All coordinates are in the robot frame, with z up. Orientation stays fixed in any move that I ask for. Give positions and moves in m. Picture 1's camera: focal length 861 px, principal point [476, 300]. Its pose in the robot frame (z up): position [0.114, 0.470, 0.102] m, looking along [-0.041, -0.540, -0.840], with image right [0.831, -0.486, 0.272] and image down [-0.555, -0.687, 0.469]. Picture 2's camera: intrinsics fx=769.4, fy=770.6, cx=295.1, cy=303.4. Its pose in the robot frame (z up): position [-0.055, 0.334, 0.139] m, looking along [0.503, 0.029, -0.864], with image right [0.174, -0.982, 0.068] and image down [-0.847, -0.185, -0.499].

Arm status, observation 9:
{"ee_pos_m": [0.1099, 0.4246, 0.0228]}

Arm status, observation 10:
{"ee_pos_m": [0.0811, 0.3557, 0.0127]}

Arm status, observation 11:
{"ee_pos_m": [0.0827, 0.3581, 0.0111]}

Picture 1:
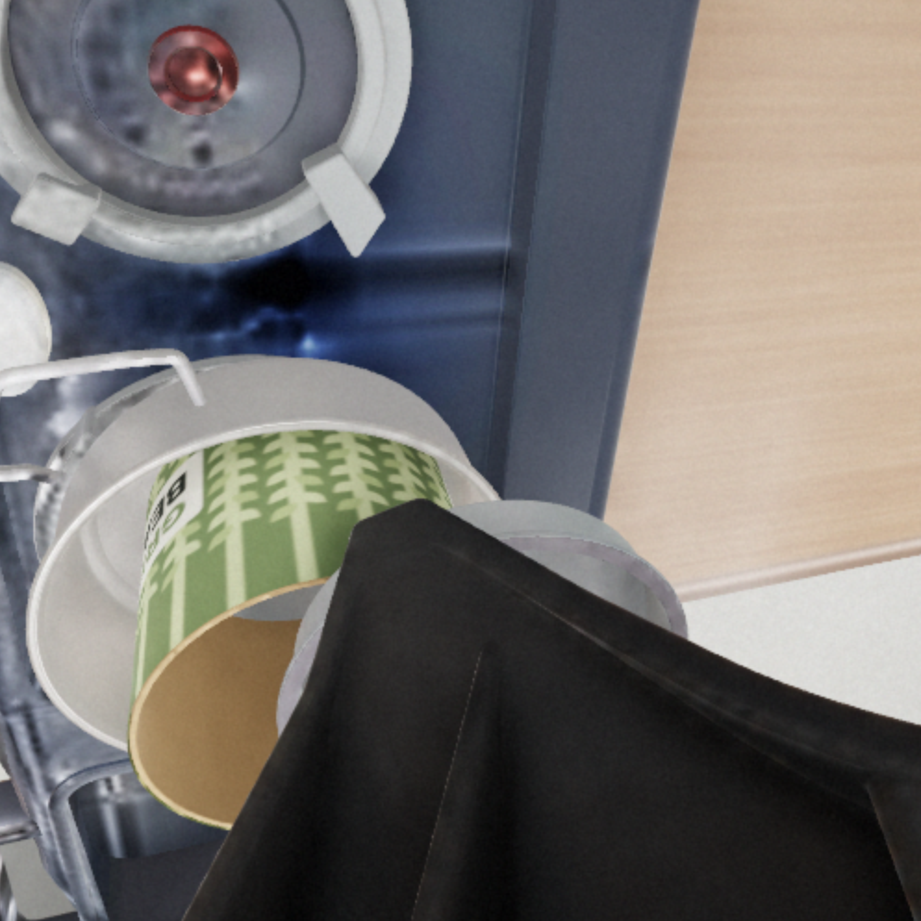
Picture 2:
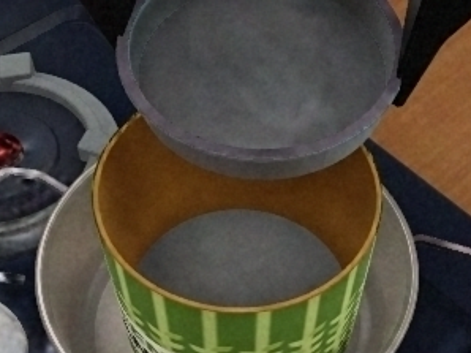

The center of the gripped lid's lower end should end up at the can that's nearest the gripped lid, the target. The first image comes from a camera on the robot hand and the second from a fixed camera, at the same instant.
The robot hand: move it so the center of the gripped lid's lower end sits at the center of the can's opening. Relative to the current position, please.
[-0.0293, -0.0006, -0.0041]
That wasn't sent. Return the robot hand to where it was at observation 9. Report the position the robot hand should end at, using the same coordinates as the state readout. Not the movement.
[0.1099, 0.4246, 0.0228]
